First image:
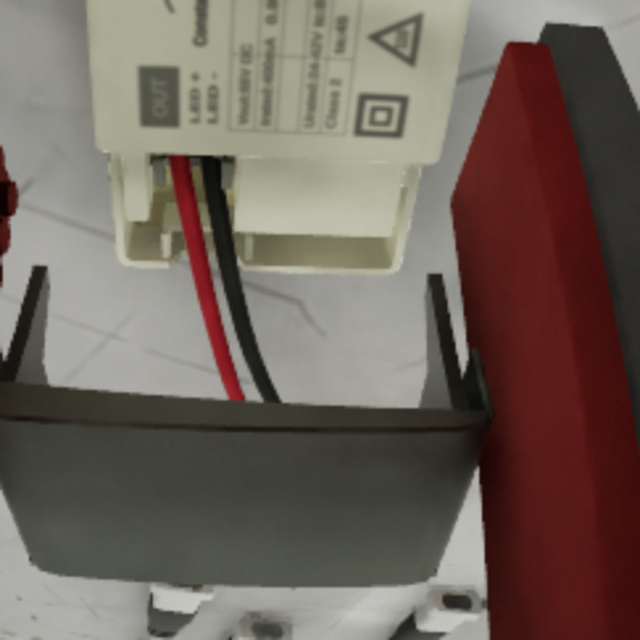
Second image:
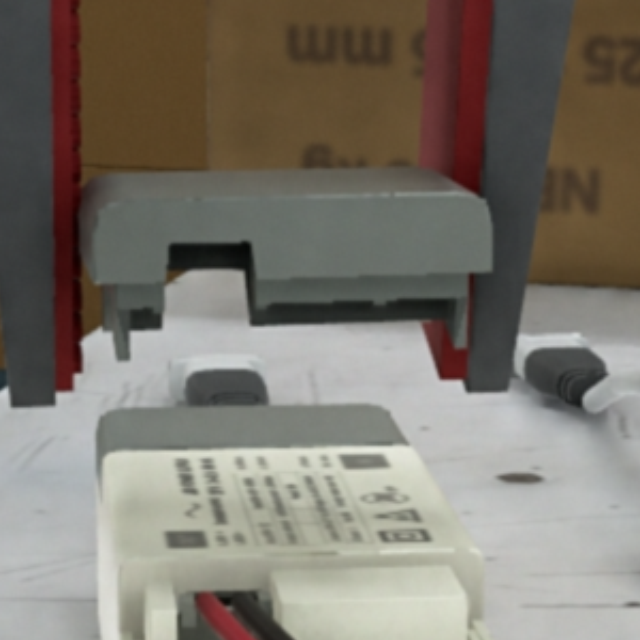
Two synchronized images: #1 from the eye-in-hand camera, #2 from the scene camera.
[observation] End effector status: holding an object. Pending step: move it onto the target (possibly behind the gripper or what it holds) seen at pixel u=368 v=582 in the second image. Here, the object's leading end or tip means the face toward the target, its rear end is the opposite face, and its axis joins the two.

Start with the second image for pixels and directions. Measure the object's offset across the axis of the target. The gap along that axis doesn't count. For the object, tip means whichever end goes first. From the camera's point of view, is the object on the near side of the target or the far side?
The near side.

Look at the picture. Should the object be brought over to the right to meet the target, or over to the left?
right

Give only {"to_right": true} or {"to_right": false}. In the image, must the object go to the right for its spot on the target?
{"to_right": true}
